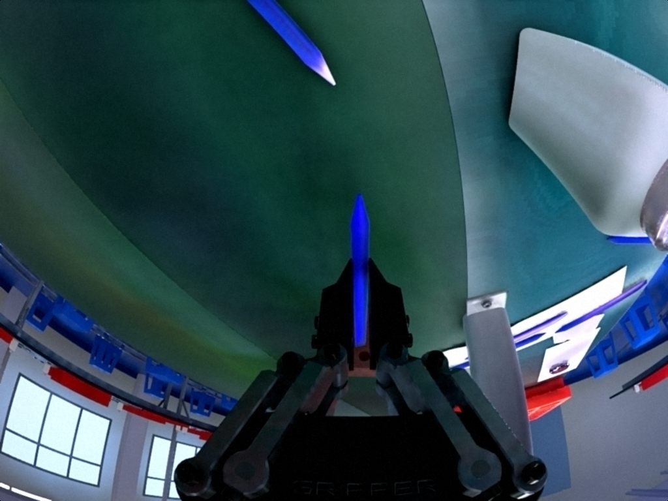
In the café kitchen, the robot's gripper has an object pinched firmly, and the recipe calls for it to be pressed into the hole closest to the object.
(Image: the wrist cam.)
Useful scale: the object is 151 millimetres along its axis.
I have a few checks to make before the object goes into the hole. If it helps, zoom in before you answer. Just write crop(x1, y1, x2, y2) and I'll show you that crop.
crop(310, 310, 410, 410)
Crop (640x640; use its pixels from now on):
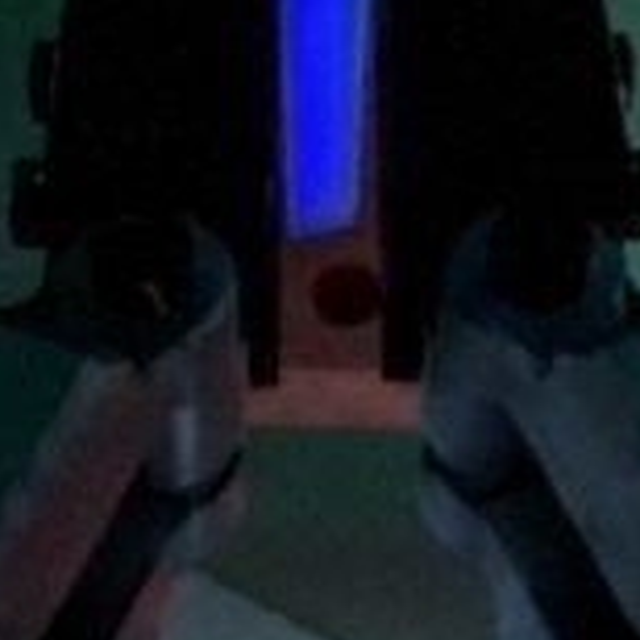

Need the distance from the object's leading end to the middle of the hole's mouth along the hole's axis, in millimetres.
6.9 mm

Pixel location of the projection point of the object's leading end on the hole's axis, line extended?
(354, 275)

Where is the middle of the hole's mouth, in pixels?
(347, 294)

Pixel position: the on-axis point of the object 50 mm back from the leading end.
(322, 49)

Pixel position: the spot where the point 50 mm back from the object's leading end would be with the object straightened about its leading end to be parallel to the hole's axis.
(376, 46)

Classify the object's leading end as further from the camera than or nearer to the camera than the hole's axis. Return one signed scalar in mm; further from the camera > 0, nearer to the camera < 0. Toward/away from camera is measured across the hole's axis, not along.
4.8

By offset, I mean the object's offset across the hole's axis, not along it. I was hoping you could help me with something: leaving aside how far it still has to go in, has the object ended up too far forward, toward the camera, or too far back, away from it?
back

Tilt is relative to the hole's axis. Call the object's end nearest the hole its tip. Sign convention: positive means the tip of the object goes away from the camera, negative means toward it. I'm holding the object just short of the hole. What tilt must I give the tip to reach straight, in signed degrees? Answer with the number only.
-2

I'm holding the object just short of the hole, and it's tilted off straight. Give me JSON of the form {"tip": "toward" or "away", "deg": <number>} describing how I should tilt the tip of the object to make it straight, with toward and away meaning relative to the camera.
{"tip": "toward", "deg": 2}

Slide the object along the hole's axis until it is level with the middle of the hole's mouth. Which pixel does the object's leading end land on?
(315, 249)

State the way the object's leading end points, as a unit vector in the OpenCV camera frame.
[0.08, 0.66, 0.75]

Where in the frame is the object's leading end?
(321, 229)
